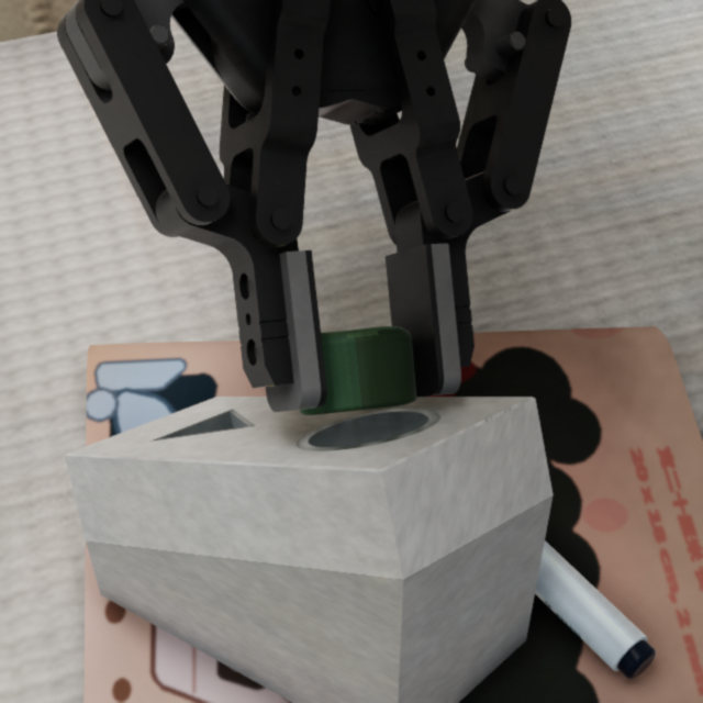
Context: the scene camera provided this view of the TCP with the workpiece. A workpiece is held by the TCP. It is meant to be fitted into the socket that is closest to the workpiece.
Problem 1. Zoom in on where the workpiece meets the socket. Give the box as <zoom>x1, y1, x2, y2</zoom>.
<zoom>270, 260, 500, 490</zoom>
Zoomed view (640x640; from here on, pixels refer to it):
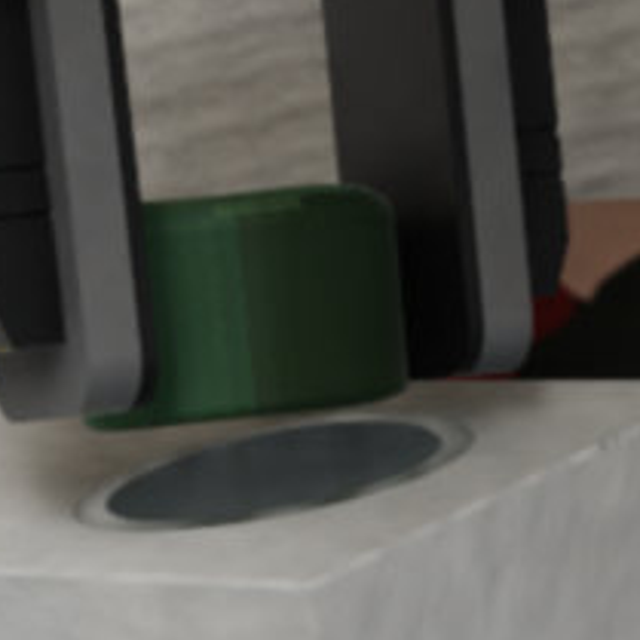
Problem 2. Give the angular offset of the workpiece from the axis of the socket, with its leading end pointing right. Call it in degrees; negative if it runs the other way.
-6
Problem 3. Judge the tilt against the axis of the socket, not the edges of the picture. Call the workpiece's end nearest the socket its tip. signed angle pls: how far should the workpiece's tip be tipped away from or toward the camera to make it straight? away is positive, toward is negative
+11°
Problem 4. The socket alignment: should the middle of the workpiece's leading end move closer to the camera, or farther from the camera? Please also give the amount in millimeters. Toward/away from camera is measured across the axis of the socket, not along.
1 mm closer
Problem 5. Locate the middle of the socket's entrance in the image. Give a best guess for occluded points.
[275, 469]
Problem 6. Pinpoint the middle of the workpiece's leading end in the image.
[249, 416]
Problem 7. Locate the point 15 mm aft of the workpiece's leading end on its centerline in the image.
[232, 251]
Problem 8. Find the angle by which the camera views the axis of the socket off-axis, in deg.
77
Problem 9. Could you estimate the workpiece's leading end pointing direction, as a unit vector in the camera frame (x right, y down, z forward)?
[0.10, 0.99, -0.02]
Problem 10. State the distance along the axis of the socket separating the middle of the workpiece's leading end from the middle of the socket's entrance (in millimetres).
5
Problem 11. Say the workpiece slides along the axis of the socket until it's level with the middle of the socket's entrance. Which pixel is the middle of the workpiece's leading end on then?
[260, 470]
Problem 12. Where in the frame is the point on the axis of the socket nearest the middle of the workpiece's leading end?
[264, 415]
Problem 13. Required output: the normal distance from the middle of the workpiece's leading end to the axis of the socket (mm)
2
